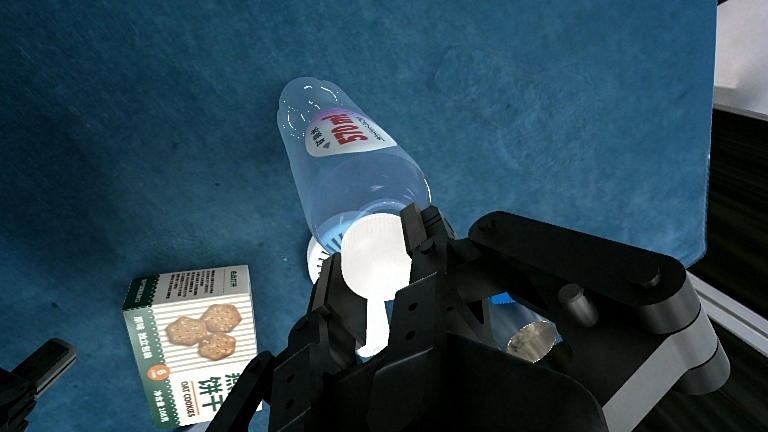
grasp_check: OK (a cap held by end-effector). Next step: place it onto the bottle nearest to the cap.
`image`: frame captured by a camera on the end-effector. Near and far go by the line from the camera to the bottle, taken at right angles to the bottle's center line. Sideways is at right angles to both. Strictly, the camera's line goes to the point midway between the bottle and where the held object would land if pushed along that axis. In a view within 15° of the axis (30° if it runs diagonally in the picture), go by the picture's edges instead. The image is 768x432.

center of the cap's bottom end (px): (380, 248)
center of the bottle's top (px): (384, 234)
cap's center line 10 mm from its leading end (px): (382, 262)
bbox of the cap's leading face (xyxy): [341, 213, 420, 280]
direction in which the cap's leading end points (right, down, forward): [-0.06, -0.47, 0.88]
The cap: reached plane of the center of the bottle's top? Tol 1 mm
no
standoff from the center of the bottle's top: 12.6 mm
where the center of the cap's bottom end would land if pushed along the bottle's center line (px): (372, 233)
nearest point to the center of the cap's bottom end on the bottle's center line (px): (393, 249)
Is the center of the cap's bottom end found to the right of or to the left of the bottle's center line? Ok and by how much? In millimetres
4.0 mm left
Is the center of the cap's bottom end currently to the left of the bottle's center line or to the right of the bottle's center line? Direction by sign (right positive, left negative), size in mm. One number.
-4.0
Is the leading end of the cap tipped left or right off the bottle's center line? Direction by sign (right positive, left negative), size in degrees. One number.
12.0
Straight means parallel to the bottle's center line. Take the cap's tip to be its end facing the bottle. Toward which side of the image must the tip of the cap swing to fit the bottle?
Left
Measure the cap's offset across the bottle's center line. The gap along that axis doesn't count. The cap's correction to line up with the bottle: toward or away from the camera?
Away
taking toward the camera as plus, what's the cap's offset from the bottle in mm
+3.7 mm
